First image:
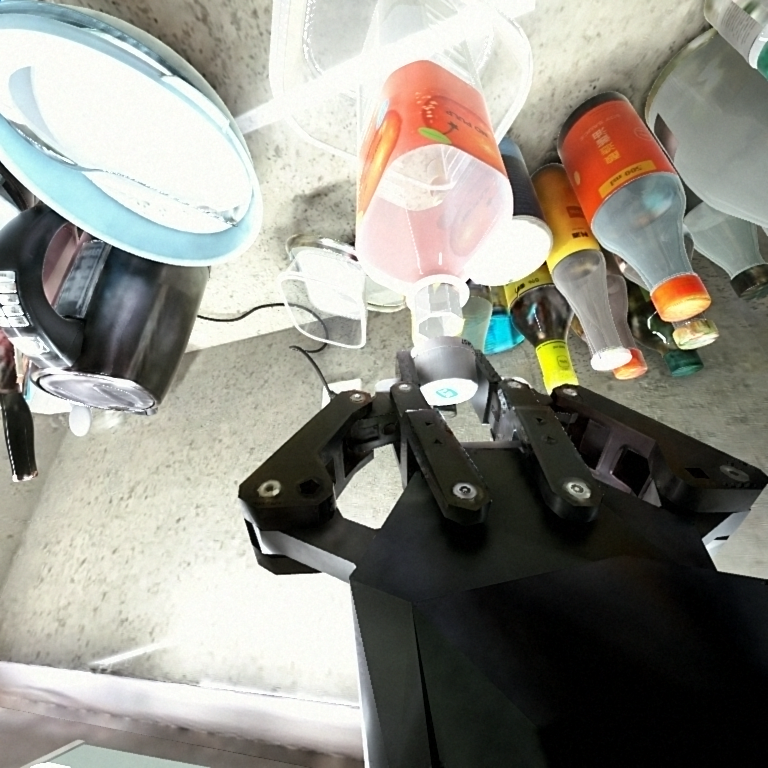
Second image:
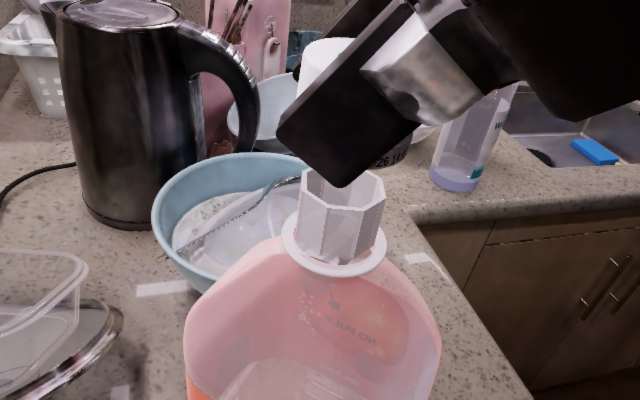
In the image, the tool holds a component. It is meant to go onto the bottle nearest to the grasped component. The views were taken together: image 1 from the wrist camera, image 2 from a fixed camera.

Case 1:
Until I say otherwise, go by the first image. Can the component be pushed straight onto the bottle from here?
Yes. It's lined up and straight, so guide it straight on.
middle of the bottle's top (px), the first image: [438, 327]
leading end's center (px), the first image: [441, 353]
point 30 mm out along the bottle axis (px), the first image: [444, 379]
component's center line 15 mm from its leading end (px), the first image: [445, 380]
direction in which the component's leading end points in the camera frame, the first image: [-0.04, -0.90, 0.43]
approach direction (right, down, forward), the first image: [-0.02, -0.90, 0.43]
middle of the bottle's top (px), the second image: [343, 183]
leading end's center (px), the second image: [350, 138]
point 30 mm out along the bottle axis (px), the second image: [362, 84]
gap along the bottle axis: 15.0 mm
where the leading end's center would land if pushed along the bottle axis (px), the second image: [341, 184]
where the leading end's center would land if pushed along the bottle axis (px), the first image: [438, 328]
